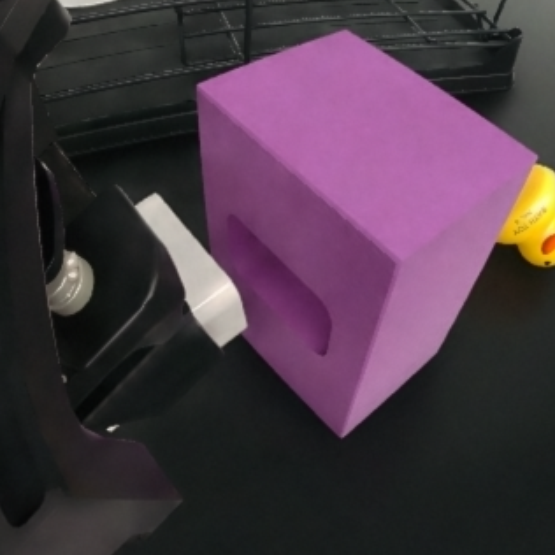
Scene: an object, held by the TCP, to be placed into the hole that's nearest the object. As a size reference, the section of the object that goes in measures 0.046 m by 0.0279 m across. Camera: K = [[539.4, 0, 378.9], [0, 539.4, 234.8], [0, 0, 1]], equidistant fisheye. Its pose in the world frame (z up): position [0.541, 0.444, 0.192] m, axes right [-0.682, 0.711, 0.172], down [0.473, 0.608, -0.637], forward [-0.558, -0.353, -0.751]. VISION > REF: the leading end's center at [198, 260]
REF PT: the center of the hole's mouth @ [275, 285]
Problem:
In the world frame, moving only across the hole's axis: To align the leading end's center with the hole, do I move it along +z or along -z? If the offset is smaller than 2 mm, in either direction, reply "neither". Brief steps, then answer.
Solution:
Move down in the image ≈ 18.6 mm, along [0.00, 0.86, -0.51]
Move farther from the camera ≈ -5.2 mm, along [0.00, -0.51, -0.86]
z: 18.6 × -0.51 + -5.2 × -0.86 = -5.0 mm
Final answer: -z

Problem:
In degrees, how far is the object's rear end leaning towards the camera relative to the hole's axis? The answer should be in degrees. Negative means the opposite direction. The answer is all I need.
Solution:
-5

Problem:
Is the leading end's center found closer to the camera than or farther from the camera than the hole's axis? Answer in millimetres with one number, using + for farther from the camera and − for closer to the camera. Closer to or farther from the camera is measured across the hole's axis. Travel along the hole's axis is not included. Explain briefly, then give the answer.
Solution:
Leading end at [198, 260], hole at [275, 285]
Gap along the axis ≈ 14.4 mm
Pushed straight in, it lands at [237, 236]
Its miss has a component of 6.3 px farther from the camera
Scale that way ≈ 1.2 px/mm
Offset = 6.3 / 1.2 = 5.2 mm
Final answer: 5.2

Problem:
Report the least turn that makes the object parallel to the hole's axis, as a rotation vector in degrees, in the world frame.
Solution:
[0, -6, 1]

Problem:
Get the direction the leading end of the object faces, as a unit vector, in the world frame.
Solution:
[-0.99, 0.01, 0.10]

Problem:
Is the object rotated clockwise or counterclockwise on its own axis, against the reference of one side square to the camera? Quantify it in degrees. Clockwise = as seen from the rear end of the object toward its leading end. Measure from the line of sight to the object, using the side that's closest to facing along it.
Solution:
34° counterclockwise

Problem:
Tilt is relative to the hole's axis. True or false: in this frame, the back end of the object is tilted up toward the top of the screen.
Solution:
False

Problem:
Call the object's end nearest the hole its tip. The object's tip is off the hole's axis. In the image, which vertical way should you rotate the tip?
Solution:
Down

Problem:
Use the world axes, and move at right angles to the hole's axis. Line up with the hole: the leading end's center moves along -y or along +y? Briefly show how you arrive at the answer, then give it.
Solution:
Move down in the image ≈ 18.6 mm, along [0.00, 0.86, -0.51]
Move farther from the camera ≈ -5.2 mm, along [0.00, -0.51, -0.86]
y: 18.6 × 0.86 + -5.2 × -0.51 = 18.6 mm
Final answer: +y

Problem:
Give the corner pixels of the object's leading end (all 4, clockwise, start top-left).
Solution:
[151, 185], [238, 287], [249, 334], [169, 239]

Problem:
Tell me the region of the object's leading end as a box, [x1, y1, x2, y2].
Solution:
[151, 185, 249, 334]

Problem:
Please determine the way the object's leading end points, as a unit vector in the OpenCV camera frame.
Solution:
[0.71, -0.53, 0.47]

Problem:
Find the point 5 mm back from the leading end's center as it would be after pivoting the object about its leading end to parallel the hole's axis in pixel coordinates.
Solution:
[185, 268]
